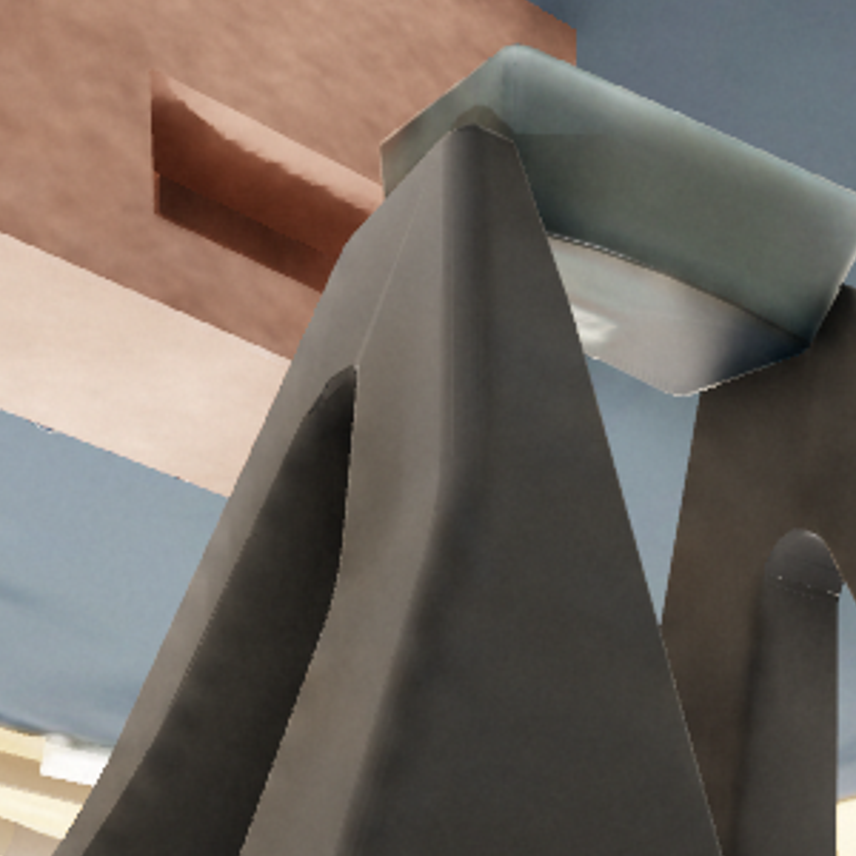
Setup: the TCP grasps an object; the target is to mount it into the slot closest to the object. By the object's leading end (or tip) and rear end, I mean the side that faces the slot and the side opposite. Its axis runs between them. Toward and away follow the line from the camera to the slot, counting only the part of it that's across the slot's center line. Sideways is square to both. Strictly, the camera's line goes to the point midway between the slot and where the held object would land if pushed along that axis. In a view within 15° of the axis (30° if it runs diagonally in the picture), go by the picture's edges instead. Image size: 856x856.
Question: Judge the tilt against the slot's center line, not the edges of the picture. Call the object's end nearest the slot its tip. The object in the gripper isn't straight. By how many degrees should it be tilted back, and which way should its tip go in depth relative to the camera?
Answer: 13°, tip toward the camera
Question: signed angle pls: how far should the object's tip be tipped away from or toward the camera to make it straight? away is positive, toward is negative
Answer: -13°
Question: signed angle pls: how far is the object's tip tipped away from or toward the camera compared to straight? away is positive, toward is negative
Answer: +13°
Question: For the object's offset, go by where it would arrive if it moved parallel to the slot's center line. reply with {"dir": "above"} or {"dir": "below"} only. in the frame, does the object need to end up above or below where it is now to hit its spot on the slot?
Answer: {"dir": "above"}
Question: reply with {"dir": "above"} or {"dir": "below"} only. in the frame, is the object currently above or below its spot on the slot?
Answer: {"dir": "below"}
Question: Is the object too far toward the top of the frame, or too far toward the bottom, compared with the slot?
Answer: Too far toward the bottom
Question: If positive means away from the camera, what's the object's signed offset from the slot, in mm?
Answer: -8.7 mm
